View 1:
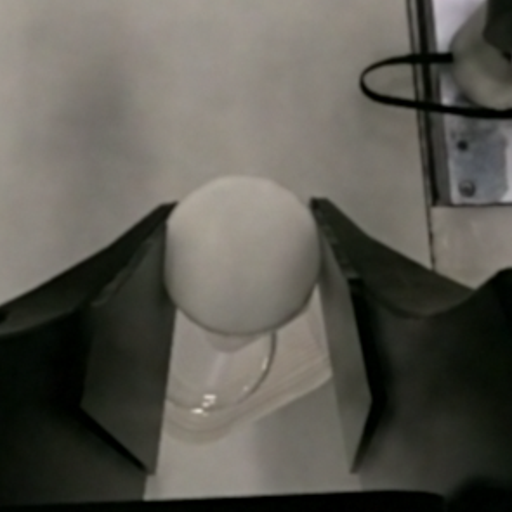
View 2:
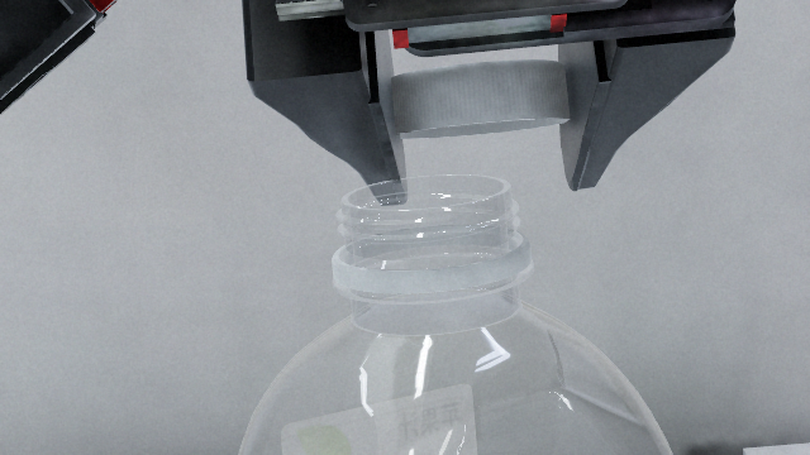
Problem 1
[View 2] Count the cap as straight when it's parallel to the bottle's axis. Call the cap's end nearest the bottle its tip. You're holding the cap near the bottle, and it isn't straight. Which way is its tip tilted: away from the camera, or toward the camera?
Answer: toward
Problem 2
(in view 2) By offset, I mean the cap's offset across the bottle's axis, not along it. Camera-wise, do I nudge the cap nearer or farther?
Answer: nearer
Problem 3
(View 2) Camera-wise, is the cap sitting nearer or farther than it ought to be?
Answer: farther
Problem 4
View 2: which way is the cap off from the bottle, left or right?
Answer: right
